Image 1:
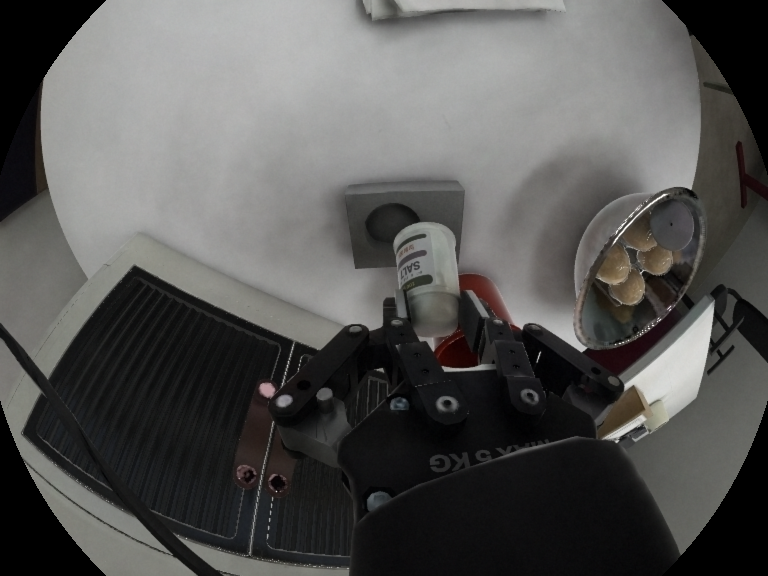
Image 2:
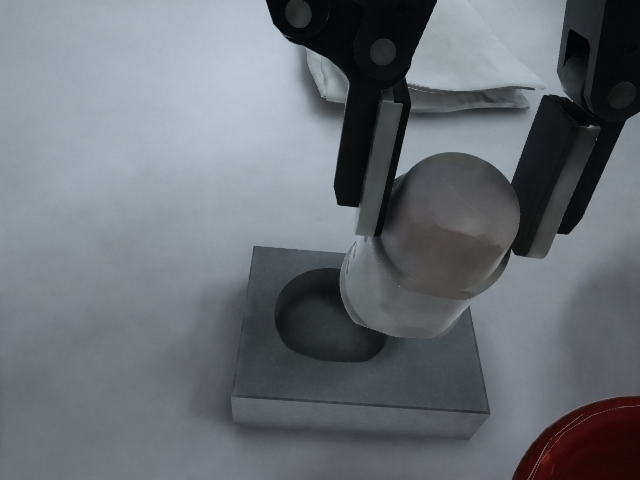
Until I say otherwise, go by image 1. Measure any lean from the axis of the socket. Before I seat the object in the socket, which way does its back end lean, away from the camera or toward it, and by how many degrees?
Away from the camera, by 20 degrees.
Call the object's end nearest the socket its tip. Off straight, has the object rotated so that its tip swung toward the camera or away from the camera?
Toward the camera
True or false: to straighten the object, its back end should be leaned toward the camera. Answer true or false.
true
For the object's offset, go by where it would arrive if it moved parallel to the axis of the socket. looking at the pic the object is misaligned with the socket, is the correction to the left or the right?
to the left
